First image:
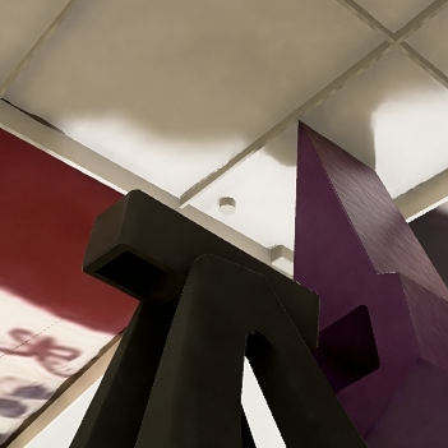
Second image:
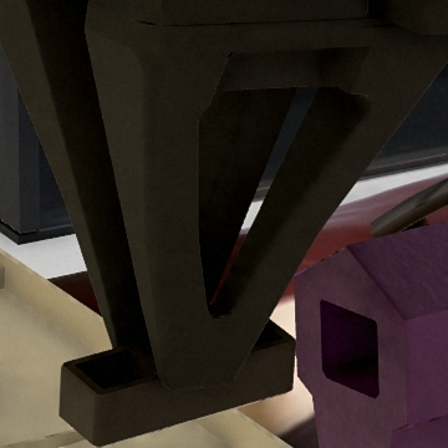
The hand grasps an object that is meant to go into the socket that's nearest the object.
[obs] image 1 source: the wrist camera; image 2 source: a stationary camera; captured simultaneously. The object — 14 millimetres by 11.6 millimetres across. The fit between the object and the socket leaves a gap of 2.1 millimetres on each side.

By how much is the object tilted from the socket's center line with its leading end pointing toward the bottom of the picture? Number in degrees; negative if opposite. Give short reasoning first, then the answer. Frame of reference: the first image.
Leading end at (295, 331)
30 mm back along its center line: (172, 263)
If it were straight, that would be at (170, 267)
The difference has a component of 4.9 px toward the top of the picture
At about 5.73 px/mm, that's 4.9 / 5.73 = 0.9 mm
Its tail end leans asin(0.9 / 30) = 2° that way, so its leading end points toward the bottom of the picture
Answer: 2
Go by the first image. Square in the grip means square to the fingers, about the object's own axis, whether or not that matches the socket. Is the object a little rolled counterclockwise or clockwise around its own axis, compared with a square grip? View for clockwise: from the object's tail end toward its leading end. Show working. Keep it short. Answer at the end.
Across its leading end, its midline runs from (293, 358) to (297, 304)
Square in the fingers, that would run from (296, 357) to (294, 306)
So it's rolled about 8° clockwise
Answer: clockwise
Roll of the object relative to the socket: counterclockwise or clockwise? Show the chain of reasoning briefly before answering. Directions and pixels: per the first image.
Across its leading end, its midline runs from (293, 358) to (297, 304)
Matched to the socket, that would run from (298, 356) to (293, 307)
So it's rolled about 12° clockwise
Answer: clockwise
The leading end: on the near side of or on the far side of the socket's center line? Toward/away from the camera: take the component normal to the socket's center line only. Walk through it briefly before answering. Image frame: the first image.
The first image: leading end at (295, 331), socket at (340, 353)
The second image: leading end at (276, 350), socket at (349, 349)
Let g be the gap along the axis, d the offset away from the first image's camera, and s the offset downward in the first image
s ≈ 0.1 mm
In the first image it looks 9.1 mm out along the axis: 0.76 g + 0.66 d = 9.1
In the second image it looks -3.3 mm across the axis (down is positive): 0.94 d - 0.34 s = -3.3
Solving: g = 15.0 mm, d = -3.5 mm
Answer: near side
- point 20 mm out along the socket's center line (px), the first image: (267, 316)
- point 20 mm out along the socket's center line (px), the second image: (262, 372)
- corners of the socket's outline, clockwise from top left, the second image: (319, 298), (377, 321), (379, 400), (322, 376)
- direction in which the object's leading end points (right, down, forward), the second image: [0.84, -0.21, 0.50]
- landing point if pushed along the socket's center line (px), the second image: (341, 333)
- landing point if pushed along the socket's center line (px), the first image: (350, 358)
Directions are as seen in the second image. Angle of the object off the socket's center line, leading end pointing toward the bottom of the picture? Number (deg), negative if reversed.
-1
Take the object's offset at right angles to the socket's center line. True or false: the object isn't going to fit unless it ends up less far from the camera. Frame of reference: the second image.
True
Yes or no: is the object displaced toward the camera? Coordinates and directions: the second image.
No
